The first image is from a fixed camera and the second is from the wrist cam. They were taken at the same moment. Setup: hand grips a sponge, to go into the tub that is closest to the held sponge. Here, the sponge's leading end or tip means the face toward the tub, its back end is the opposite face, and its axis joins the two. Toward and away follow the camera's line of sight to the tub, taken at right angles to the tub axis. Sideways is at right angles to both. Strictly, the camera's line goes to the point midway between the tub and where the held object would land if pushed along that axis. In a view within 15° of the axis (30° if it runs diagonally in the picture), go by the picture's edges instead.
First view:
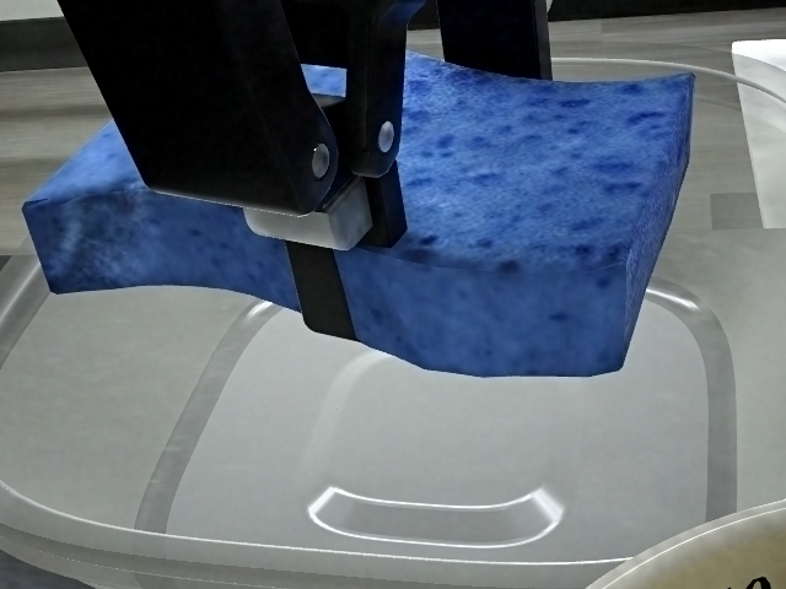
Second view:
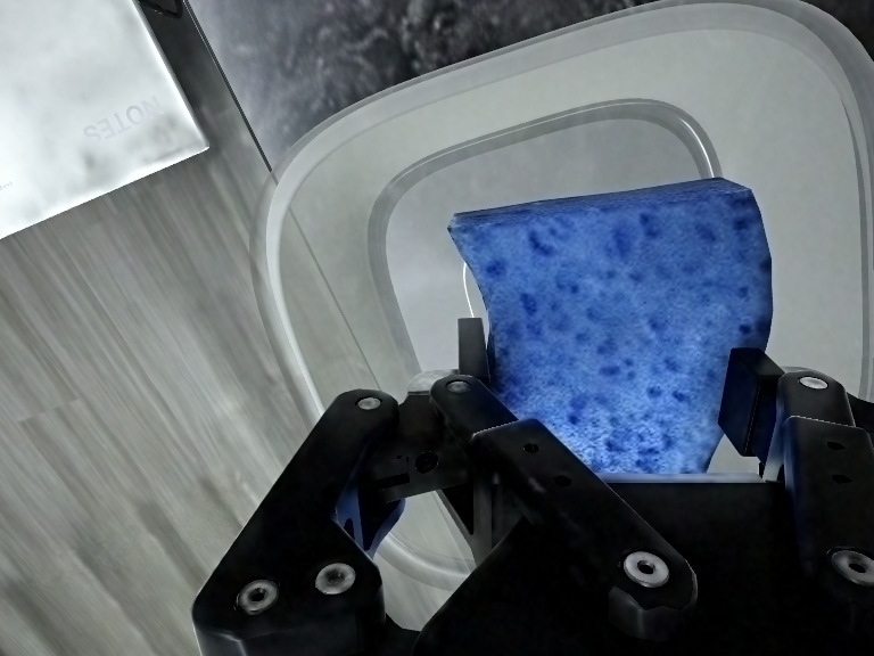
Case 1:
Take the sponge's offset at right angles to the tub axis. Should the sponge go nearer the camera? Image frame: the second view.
Yes

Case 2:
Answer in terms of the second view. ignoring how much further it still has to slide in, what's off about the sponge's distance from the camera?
it's too far

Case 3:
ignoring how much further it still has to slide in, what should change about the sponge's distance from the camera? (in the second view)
make it closer
